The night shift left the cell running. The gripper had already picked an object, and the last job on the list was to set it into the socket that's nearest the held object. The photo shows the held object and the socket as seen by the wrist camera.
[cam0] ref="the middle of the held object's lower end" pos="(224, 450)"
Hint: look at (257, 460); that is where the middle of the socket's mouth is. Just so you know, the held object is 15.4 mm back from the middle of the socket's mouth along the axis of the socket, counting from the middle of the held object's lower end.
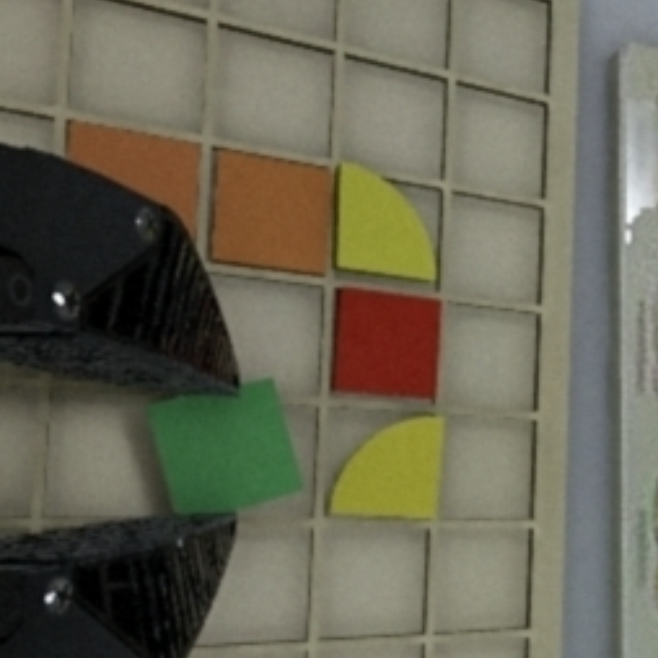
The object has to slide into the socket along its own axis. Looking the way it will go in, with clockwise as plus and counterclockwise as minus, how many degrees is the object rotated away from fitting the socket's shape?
-18°
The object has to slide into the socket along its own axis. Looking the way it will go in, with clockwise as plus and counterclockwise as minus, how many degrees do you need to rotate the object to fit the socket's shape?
+18°
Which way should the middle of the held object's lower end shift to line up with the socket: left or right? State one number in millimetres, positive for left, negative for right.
-9
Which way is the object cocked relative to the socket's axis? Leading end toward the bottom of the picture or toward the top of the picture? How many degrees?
Can't tell exactly from this view: somewhere between 23 degrees up and 8 degrees down. A closer look or another angle would help.
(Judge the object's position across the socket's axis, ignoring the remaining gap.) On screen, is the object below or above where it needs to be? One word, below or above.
above
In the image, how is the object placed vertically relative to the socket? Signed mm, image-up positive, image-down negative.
+2 mm
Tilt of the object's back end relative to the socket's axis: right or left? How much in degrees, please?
Hard to tell from this view: somewhere between 11 degrees left and 18 degrees right. A closer look or another angle would help.
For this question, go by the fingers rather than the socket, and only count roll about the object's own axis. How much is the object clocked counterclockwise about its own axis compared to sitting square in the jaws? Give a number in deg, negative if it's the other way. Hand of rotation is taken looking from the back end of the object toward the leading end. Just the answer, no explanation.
16
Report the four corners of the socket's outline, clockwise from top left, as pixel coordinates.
(197, 397), (320, 405), (314, 519), (190, 518)
